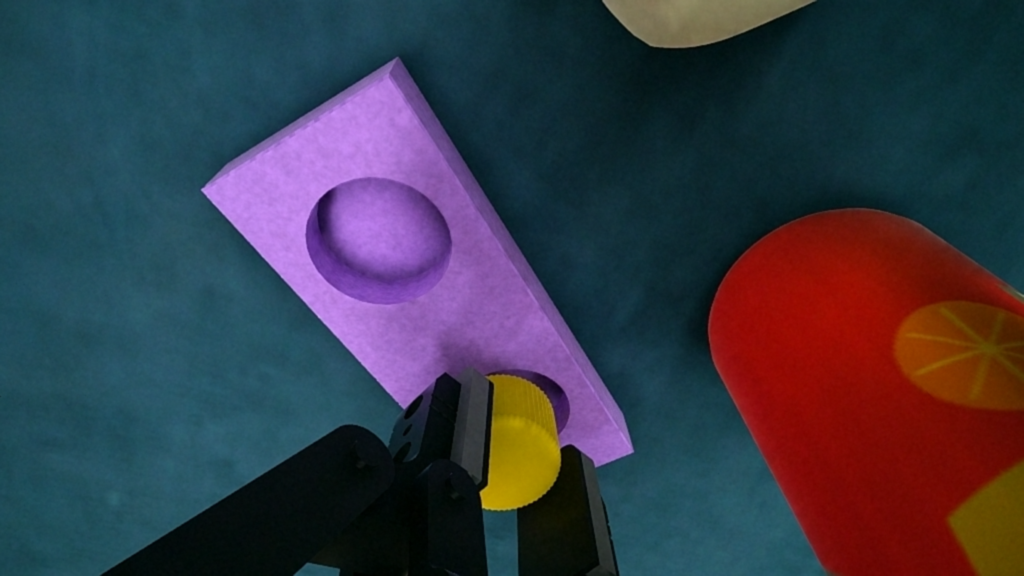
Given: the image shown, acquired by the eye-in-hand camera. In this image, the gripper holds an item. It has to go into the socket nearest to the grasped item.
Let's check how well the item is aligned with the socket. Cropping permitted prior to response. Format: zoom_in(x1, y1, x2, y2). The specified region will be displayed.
zoom_in(390, 300, 620, 530)
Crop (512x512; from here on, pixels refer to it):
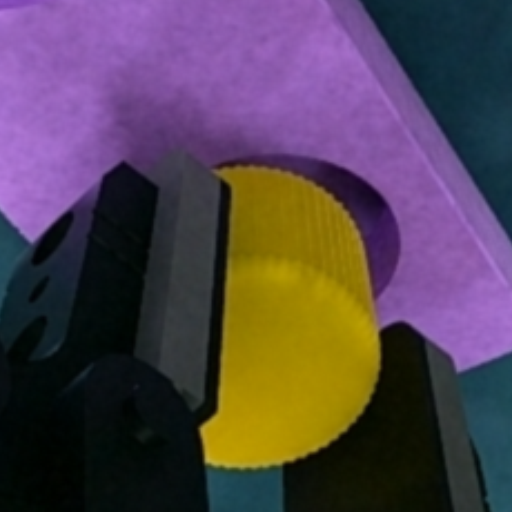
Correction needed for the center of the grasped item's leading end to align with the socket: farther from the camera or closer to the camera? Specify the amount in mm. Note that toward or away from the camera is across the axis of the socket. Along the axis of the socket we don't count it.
Farther, 1 mm
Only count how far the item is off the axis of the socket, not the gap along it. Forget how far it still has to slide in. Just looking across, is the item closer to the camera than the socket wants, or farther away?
closer
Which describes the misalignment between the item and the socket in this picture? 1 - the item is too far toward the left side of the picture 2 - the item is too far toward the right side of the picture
1
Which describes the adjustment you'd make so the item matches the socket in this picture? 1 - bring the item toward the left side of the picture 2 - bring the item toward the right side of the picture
2
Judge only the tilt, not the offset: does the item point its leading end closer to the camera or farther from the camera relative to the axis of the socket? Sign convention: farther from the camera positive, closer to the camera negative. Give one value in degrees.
9
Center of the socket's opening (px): (271, 253)
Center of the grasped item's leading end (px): (244, 267)
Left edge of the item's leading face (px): (123, 275)
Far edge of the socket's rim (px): (275, 343)
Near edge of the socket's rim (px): (265, 154)
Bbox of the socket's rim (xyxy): [140, 154, 400, 343]
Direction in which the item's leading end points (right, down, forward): [-0.04, -0.40, 0.91]
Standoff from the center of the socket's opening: 3 mm
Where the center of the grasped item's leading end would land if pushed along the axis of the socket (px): (243, 249)
